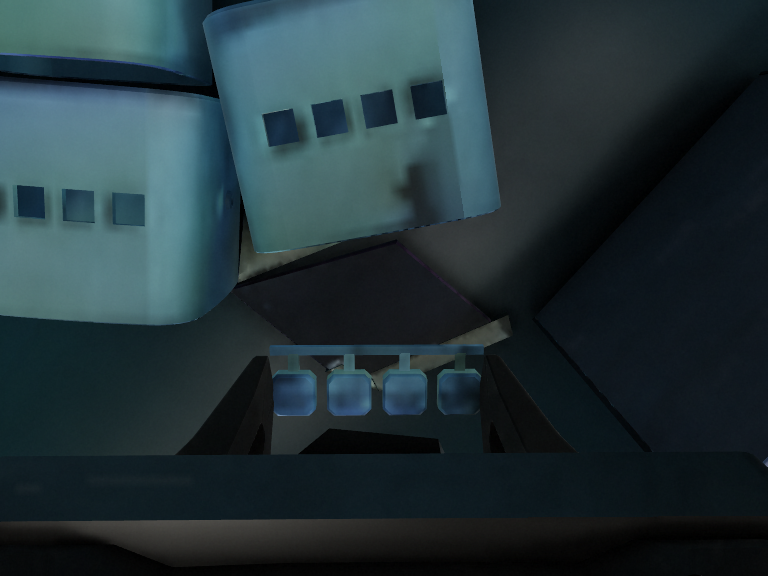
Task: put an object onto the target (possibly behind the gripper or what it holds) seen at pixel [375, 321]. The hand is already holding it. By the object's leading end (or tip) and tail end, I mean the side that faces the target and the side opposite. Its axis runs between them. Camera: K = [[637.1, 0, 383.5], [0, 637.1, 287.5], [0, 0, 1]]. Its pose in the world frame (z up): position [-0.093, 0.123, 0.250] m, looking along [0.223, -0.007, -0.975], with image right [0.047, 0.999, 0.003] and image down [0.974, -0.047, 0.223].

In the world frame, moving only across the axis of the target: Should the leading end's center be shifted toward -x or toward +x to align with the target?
+x

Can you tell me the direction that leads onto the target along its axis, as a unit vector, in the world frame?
[0.00, 0.00, -1.00]

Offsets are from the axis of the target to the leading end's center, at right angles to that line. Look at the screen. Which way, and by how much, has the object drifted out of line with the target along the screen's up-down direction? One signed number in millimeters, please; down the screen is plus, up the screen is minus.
-13.9 mm

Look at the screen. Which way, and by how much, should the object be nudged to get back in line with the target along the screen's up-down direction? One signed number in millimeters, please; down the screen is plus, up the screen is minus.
+13.9 mm

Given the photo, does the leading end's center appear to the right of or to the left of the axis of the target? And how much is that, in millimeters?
Right, 1.3 mm

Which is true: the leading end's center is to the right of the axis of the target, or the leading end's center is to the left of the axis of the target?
Right

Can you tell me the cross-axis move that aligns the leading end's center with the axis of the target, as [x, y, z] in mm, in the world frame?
[13.8, -1.9, 0.0]
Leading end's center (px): (376, 377)
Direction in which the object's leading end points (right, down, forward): [-0.02, -0.19, 0.98]
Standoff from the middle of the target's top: 98.7 mm
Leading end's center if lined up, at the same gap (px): (371, 430)
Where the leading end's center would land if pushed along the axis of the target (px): (378, 287)
